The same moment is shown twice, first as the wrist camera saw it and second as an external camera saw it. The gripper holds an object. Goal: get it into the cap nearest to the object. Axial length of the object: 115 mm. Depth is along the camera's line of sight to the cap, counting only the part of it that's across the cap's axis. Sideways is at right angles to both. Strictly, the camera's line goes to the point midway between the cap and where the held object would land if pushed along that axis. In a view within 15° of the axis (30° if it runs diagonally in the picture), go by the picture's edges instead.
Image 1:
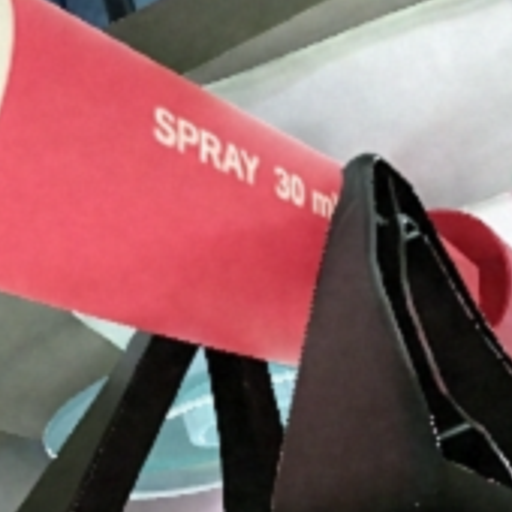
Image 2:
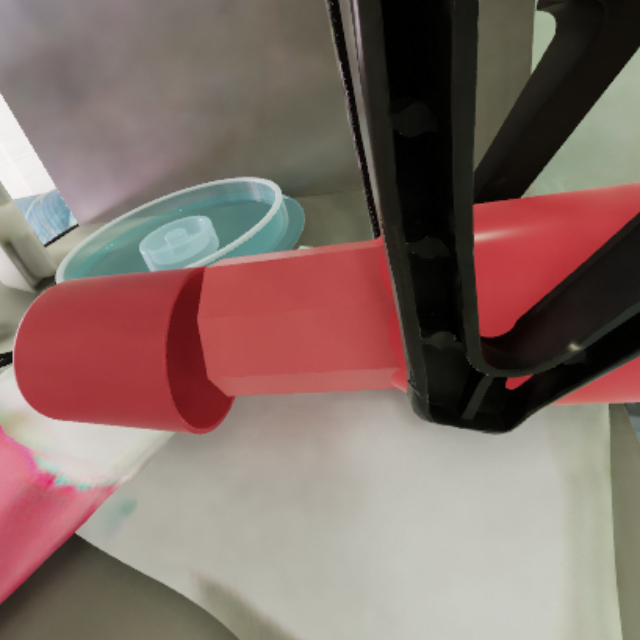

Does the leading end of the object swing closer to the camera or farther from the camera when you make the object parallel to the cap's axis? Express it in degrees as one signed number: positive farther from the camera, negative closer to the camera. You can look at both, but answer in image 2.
7
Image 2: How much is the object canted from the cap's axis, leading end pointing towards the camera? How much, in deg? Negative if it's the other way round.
7
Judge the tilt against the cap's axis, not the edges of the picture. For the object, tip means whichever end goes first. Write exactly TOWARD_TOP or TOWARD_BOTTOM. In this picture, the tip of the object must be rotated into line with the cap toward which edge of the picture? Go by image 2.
TOWARD_TOP
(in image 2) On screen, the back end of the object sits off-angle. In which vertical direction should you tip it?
Down
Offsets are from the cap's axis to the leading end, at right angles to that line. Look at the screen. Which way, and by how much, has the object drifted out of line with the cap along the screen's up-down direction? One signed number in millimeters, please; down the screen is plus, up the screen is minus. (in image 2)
-4.4 mm
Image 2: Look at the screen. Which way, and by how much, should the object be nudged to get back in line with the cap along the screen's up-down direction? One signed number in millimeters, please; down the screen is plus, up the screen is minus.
+4.4 mm
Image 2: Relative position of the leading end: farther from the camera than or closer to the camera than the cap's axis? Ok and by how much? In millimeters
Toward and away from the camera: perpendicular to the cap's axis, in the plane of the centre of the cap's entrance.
0.0 mm
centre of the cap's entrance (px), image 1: [433, 286]
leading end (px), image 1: [421, 303]
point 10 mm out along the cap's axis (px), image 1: [414, 275]
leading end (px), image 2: [224, 324]
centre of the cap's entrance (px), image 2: [211, 346]
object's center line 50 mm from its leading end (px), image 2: [485, 302]
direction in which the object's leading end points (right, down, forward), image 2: [-0.97, 0.11, 0.21]
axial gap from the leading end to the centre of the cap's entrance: 3.0 mm
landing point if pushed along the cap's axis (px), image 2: [211, 325]
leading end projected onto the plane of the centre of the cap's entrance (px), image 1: [426, 306]
